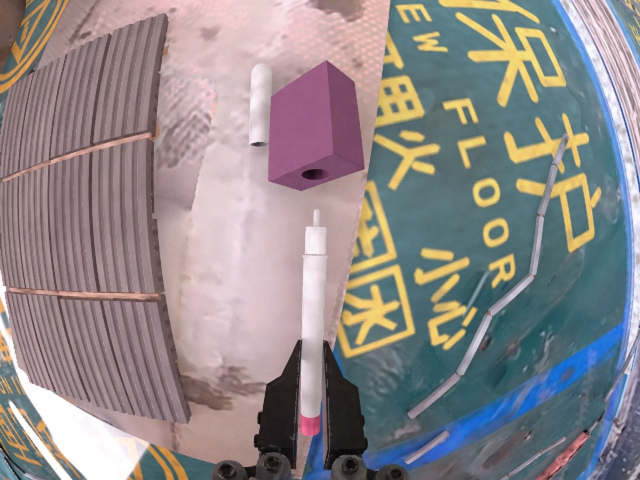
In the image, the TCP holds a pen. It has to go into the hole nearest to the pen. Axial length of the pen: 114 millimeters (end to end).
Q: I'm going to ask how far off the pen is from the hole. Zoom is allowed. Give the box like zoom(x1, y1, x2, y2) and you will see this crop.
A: zoom(230, 110, 430, 310)
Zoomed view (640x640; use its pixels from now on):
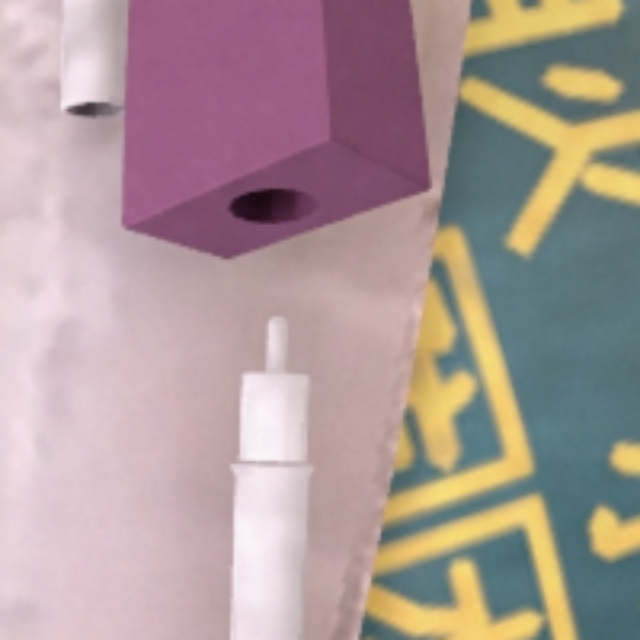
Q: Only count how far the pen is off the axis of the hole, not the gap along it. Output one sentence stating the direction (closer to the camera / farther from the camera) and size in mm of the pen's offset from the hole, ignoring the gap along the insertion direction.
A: The pen is 6 mm farther from the camera.
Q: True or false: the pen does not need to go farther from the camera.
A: True
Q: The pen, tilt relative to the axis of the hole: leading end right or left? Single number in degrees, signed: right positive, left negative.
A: 4.2
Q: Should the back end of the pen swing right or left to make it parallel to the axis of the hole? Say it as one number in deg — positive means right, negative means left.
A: 4.2
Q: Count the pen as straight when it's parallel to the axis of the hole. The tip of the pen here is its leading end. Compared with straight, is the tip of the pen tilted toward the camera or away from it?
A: The tip is tilted 8.4° toward the camera.
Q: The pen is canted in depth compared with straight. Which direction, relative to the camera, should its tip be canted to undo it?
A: Away from the camera
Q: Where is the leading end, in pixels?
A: (277, 316)
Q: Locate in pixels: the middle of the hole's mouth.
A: (273, 206)
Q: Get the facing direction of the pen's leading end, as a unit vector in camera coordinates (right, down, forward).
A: [0.03, -1.00, 0.02]
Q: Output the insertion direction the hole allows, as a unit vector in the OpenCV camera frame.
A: [-0.04, -0.98, 0.17]
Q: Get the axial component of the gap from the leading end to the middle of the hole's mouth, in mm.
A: 14 mm
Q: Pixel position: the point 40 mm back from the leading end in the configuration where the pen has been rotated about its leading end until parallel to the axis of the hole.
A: (289, 600)
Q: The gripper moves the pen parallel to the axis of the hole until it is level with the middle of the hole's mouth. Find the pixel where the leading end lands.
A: (274, 223)
